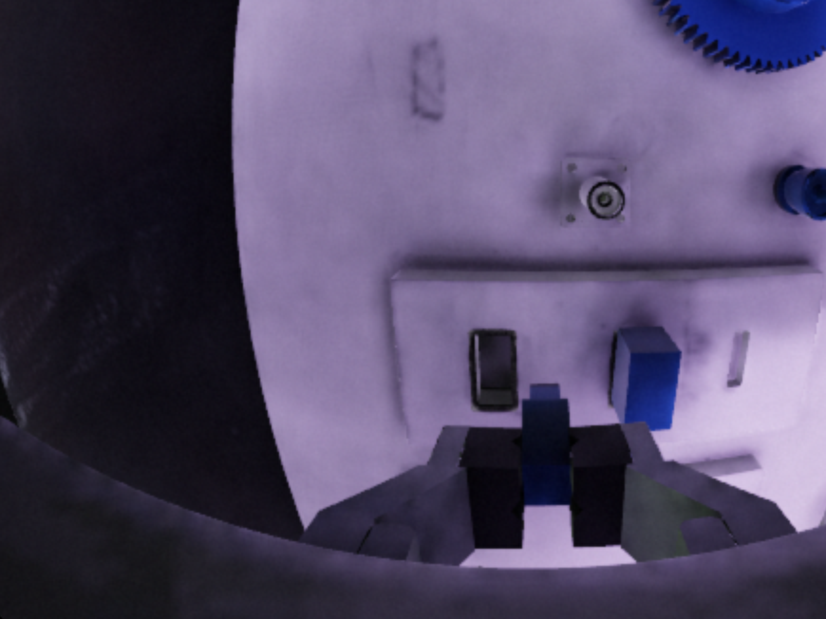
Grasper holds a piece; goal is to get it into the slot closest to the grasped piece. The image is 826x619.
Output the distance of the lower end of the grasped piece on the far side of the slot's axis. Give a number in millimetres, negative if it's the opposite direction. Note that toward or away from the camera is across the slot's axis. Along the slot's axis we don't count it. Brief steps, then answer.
Leading end at [546, 418], slot at [493, 372]
Gap along the axis ≈ 16.5 mm
Pushed straight in, it lands at [543, 383]
Its miss has a component of 9.7 px away from the camera
Scale that way ≈ 3.39 px/mm
Offset = 9.7 / 3.39 = 2.9 mm
Final answer: 2.9

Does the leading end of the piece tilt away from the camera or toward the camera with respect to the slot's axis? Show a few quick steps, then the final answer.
Leading end at [546, 418]
20 mm back along its center line: [548, 468]
If it were straight, that would be at [550, 474]
The difference has a component of 5.4 px toward the camera
At about 3.92 px/mm, that's 5.4 / 3.92 = 1.4 mm
Its back end leans asin(1.4 / 20) = 4° that way, so its leading end points away from the camera
Final answer: away

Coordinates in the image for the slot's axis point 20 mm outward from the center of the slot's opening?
[487, 414]

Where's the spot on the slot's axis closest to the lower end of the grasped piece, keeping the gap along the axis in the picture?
[488, 405]
